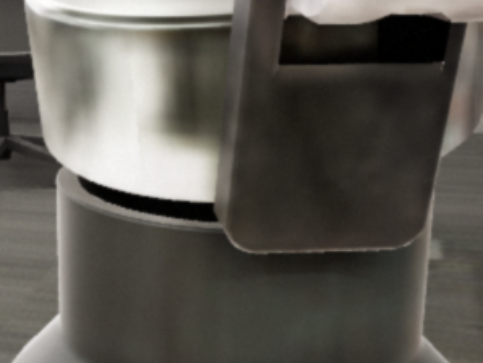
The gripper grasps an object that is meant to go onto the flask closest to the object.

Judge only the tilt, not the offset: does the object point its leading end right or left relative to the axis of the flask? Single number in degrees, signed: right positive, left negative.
4

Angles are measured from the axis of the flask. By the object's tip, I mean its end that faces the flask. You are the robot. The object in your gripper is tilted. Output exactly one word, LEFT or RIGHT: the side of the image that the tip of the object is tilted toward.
RIGHT

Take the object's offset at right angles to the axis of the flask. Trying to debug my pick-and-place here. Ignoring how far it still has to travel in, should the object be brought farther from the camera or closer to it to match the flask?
Closer

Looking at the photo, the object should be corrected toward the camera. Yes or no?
Yes

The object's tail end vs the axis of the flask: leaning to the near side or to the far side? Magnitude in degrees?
Near side, 10°

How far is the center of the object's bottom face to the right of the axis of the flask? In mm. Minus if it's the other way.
1.5

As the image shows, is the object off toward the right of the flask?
Yes
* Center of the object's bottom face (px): (251, 112)
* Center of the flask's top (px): (237, 172)
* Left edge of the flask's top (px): (57, 168)
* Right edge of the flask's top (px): (434, 177)
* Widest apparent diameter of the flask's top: 378 px
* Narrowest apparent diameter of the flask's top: 98 px
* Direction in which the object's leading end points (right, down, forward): [0.16, 0.90, 0.41]
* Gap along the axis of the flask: 7.5 mm
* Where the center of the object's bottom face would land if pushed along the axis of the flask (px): (249, 165)
